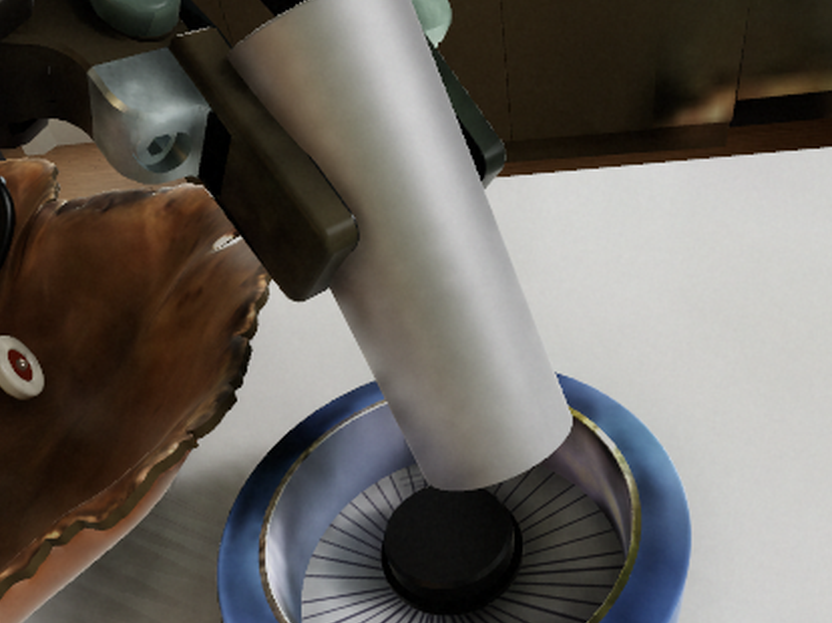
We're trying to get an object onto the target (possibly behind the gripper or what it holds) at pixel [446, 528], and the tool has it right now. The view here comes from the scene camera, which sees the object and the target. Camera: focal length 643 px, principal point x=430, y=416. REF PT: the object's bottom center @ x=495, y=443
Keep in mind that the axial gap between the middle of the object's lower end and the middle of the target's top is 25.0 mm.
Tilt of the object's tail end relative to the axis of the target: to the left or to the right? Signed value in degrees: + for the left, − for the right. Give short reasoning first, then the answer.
Bottom at x=495, y=443
50 mm back along its center line: x=388, y=201
If it were straight, that would be at x=462, y=206
The difference has a component of 70.4 px to the left
At about 6.31 px/mm, that's 70.4 / 6.31 = 11.2 mm
Its tail end leans asin(11.2 / 50) = 13° that way, so its bottom points to the right
Final answer: 13

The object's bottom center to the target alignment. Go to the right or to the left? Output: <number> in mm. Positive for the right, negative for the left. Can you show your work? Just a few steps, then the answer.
Bottom at x=495, y=443, target at x=446, y=528
Gap along the axis ≈ 25.0 mm
Pushed straight on, it lands at x=506, y=520
Its miss has a component of 60.3 px to the right
Scale that way ≈ 4.43 px/mm
Offset = 60.3 / 4.43 = 13.6 mm
Final answer: -13.6

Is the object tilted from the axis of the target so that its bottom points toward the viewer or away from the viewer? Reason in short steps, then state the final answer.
If it were straight, the object would be seen about 44° from end-on
It's seen about 65° from end-on
Its tail end leans 65 - 44 = 21° away from the viewer, so its bottom points toward the viewer
Final answer: toward
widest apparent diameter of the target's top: 131 px
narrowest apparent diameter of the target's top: 105 px
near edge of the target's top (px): x=455, y=585
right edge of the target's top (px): x=511, y=516
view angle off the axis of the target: 38°
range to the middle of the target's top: 14.8 cm
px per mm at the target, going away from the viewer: 3.6
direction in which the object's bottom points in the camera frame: [0.40, 0.84, 0.35]
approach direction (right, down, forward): [0.17, 0.72, 0.67]
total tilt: 24°
